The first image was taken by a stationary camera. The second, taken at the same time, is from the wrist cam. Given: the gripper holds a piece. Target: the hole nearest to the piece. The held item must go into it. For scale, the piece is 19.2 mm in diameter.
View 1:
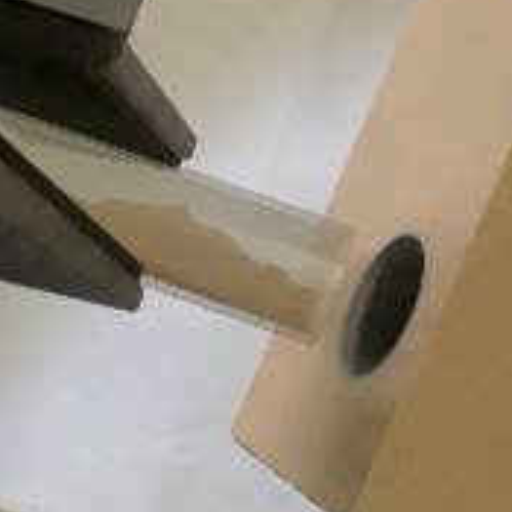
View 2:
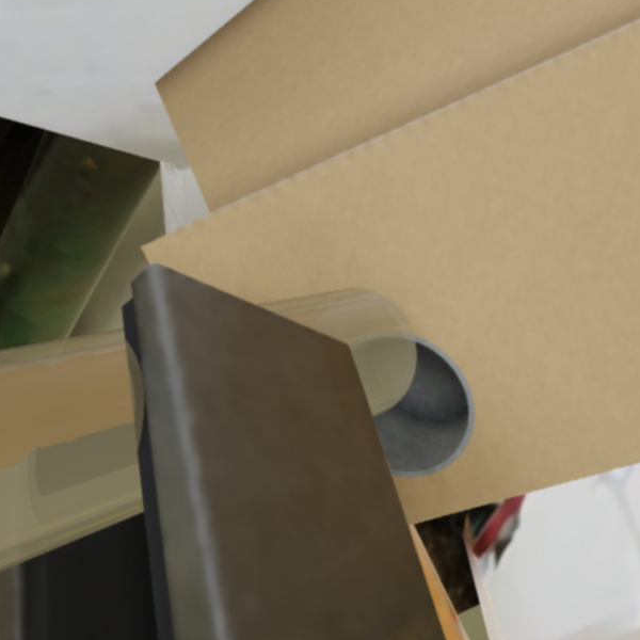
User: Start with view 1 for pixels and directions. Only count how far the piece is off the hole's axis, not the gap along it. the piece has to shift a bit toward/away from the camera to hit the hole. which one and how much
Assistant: toward, 10.8 mm

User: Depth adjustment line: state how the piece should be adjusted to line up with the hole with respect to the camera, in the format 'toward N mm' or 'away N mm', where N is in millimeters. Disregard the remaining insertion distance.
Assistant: toward 10.8 mm

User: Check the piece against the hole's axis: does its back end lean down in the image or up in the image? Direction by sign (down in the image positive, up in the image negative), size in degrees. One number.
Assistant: 3.7

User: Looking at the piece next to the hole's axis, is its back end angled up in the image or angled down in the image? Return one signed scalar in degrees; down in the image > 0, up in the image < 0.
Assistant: 3.7

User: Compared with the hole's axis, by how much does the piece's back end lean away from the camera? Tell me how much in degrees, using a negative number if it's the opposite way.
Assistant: 14.2
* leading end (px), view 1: (333, 286)
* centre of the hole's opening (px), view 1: (381, 305)
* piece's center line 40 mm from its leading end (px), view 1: (84, 198)
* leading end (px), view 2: (359, 351)
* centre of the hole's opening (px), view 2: (397, 405)
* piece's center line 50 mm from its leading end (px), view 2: (135, 417)
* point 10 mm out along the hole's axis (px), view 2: (376, 433)
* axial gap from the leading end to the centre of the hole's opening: 3.7 mm
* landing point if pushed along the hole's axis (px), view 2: (367, 343)
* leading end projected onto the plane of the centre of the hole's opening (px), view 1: (354, 295)

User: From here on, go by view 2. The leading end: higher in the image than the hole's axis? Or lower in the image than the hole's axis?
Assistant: higher

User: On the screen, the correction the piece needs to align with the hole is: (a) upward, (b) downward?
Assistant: (b) downward

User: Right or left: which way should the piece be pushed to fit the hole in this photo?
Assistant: It should be pushed to the right.

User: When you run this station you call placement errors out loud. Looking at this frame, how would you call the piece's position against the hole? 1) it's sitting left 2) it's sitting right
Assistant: 1
